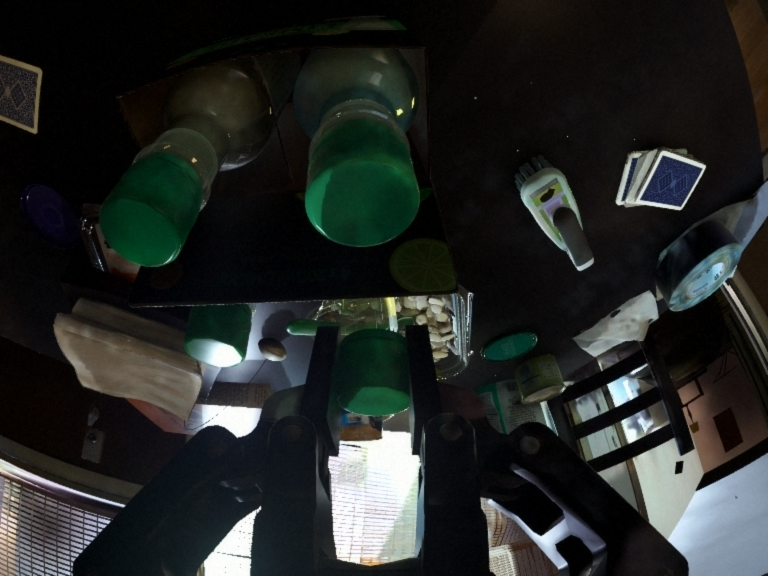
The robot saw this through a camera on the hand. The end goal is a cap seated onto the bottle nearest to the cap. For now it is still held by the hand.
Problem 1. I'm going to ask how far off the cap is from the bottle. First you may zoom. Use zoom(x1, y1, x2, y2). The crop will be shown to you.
zoom(300, 270, 460, 430)
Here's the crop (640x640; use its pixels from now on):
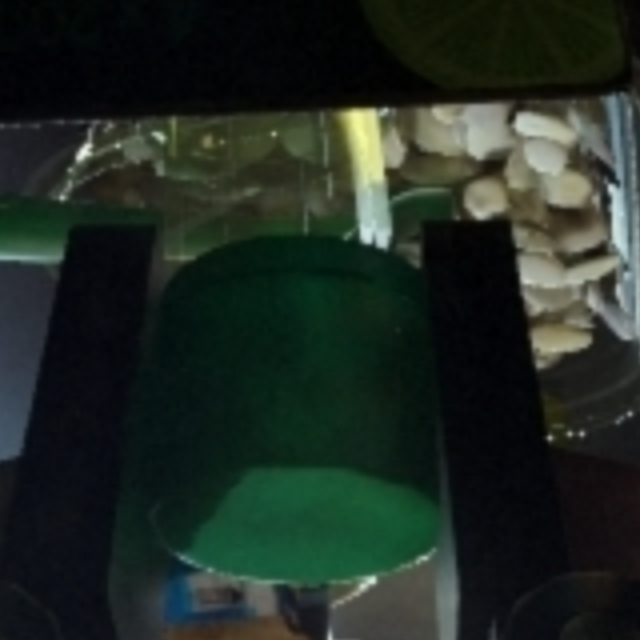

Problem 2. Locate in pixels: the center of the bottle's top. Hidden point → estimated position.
[276, 254]

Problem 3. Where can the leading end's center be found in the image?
[302, 318]

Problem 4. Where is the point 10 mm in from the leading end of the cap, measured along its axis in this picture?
[300, 421]

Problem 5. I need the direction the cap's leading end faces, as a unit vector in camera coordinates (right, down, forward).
[0.00, -0.72, 0.70]

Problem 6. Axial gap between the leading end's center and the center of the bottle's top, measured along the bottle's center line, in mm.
5.0 mm

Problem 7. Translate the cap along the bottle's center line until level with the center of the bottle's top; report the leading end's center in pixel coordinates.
[298, 269]

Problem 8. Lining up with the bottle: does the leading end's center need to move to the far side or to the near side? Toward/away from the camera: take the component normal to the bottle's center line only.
near side

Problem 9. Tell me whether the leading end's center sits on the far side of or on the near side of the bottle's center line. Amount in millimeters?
2.7 mm to the far side

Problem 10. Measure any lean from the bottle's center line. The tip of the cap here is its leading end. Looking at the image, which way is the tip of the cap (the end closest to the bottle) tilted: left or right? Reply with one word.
right

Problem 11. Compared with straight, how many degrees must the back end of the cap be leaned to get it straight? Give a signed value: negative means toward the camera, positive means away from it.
+5°

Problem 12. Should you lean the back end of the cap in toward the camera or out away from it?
away

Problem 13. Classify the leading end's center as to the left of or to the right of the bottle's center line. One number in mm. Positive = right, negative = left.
1.8
